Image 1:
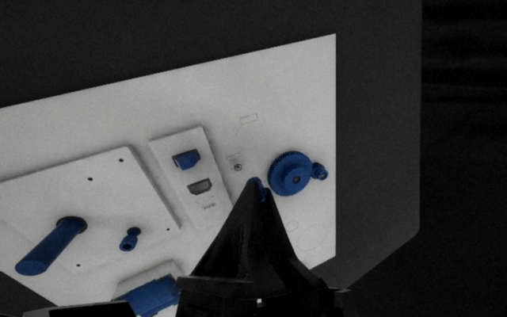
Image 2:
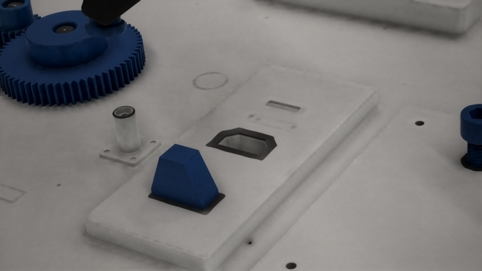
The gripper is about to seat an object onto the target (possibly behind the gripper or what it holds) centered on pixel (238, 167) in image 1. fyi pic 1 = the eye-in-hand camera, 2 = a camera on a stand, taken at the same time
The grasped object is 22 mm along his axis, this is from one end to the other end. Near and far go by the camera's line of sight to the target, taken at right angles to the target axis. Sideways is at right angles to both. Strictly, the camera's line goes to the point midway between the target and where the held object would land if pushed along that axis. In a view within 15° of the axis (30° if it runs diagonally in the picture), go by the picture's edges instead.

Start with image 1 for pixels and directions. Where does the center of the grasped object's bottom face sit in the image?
(253, 183)

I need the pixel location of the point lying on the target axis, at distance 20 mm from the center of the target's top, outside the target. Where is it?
(242, 176)

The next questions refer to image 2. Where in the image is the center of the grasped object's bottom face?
(105, 31)

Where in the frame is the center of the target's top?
(123, 111)

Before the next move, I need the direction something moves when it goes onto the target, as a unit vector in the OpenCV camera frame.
[0.10, 0.85, 0.52]

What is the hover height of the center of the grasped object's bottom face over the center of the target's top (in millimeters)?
29.2

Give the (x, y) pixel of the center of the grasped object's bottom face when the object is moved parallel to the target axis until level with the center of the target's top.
(118, 101)

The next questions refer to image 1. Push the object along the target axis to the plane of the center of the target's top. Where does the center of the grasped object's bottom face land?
(244, 169)

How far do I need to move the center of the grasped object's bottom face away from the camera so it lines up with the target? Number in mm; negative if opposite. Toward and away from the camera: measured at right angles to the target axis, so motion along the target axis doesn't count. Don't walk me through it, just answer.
-6.0

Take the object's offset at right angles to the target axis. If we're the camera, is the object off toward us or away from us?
away from us

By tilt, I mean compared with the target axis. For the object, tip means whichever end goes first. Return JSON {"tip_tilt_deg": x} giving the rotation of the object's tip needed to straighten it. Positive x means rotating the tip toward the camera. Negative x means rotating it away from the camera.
{"tip_tilt_deg": -11}

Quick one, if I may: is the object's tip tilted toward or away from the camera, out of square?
Toward

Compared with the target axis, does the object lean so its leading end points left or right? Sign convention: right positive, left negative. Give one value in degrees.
0

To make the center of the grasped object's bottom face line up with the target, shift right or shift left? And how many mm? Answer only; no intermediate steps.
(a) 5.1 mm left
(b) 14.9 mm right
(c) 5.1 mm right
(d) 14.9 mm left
a

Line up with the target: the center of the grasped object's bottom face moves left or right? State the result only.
Left

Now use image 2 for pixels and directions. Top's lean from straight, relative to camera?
10° away from the camera.

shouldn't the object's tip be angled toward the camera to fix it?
no
